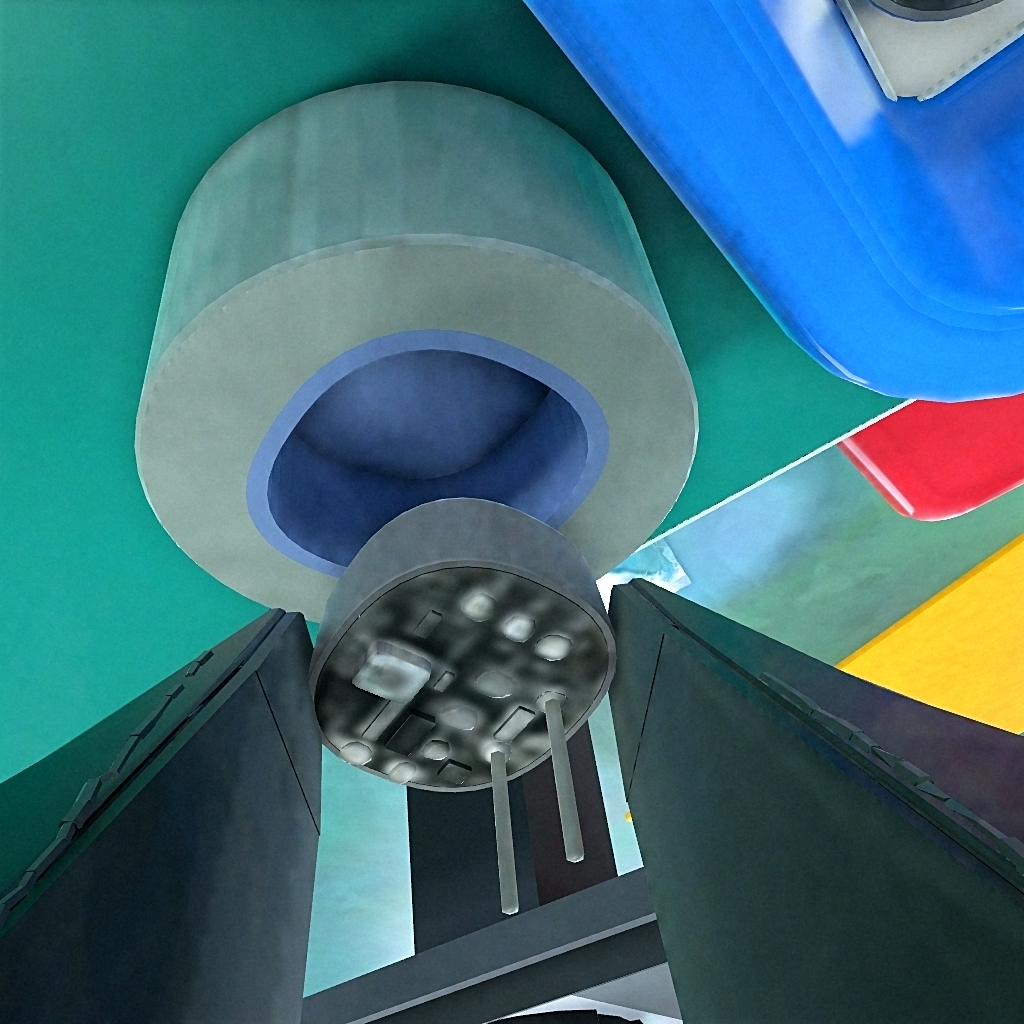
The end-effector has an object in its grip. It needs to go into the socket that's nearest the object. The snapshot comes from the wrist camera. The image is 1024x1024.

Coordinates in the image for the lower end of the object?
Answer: [457, 609]

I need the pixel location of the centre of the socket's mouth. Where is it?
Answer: [428, 480]

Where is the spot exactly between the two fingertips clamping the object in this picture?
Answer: [452, 579]

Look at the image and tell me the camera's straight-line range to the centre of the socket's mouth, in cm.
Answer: 8.4 cm

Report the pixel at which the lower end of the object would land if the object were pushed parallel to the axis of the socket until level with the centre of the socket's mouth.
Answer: [452, 559]

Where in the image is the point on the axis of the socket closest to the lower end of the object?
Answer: [432, 531]

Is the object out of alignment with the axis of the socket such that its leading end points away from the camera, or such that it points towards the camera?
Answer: away

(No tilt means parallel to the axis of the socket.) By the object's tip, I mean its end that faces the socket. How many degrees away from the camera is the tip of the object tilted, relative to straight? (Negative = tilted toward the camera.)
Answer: 14°

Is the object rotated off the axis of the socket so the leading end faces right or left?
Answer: right

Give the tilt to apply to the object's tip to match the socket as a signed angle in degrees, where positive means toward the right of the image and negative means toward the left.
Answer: -2°

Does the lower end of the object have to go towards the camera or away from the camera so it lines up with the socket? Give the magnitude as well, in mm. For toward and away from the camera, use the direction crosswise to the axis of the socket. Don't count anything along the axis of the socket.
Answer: 11.8 mm towards

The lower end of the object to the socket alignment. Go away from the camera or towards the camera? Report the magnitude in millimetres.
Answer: 11.8 mm towards
